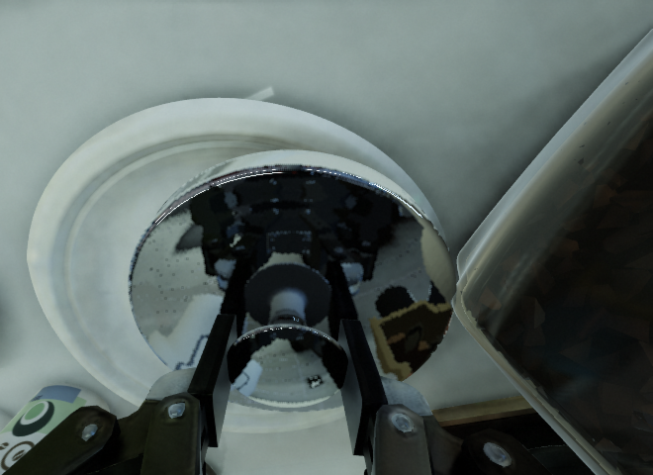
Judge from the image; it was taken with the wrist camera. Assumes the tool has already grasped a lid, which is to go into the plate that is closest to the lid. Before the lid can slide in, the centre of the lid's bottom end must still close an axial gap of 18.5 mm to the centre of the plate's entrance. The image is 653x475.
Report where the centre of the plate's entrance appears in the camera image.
(239, 321)

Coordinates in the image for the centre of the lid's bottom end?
(287, 296)

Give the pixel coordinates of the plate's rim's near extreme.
(253, 134)

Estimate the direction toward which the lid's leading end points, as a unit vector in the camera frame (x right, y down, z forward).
[0.05, -0.51, 0.86]

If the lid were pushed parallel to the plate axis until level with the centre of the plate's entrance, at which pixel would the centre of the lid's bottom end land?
(287, 271)

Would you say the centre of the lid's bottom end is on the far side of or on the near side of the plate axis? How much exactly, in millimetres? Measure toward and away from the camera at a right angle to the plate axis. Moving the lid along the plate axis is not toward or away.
near side, 37.3 mm

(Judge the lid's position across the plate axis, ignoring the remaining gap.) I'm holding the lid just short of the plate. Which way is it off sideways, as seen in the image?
Right.

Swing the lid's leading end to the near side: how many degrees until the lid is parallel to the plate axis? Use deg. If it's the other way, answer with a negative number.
-1.1
